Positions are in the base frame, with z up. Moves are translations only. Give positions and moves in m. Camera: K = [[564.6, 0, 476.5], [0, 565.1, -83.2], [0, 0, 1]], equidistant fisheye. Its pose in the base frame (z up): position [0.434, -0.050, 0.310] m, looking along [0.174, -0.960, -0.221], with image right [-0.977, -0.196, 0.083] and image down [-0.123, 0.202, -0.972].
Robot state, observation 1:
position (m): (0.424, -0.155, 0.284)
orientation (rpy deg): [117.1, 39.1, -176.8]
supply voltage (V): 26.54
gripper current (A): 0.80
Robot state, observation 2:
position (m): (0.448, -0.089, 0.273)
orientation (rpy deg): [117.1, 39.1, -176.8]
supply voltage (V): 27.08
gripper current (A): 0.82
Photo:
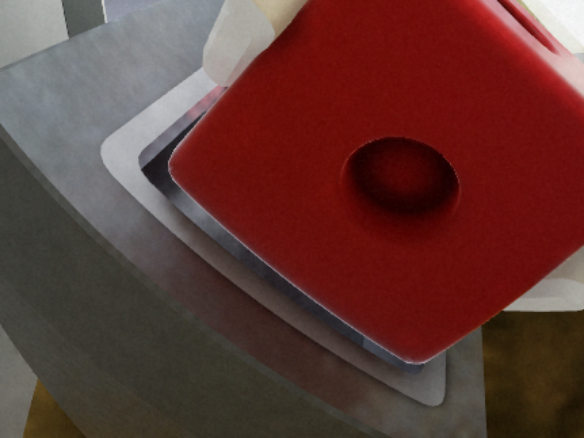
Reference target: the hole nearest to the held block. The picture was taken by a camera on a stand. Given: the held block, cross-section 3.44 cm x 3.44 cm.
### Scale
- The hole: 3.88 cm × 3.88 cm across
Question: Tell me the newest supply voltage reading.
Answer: 27.08 V

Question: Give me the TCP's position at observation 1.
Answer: (0.424, -0.155, 0.284)

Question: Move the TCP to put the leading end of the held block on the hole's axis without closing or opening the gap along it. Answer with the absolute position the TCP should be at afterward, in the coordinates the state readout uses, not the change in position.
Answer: (0.449, -0.092, 0.273)
